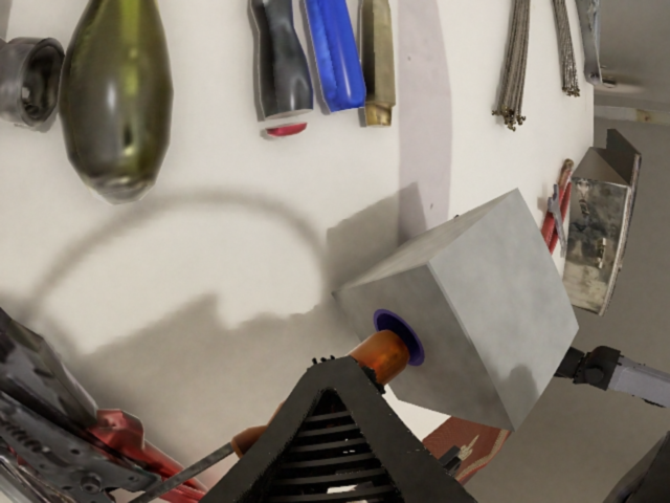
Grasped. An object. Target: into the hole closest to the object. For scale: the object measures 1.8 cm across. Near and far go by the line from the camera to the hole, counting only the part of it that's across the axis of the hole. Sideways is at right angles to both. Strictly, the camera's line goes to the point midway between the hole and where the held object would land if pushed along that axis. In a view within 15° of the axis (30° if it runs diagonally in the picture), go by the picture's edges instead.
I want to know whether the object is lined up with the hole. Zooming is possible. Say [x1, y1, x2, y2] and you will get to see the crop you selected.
[370, 270, 480, 380]
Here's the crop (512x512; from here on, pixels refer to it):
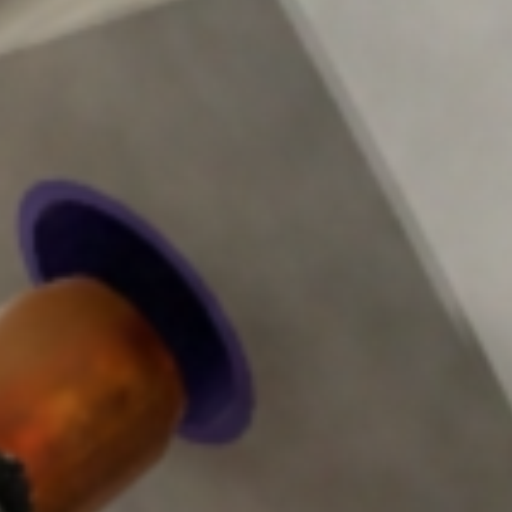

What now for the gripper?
It's lined up and straight, so slide it straight in.
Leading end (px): [122, 349]
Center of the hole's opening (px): [129, 316]
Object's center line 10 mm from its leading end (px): [29, 425]
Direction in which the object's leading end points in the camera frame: [0.78, -0.48, 0.40]
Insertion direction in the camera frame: [0.78, -0.47, 0.42]
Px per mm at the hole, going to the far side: 5.2
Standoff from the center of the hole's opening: 3.1 mm
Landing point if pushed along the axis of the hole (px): [150, 325]
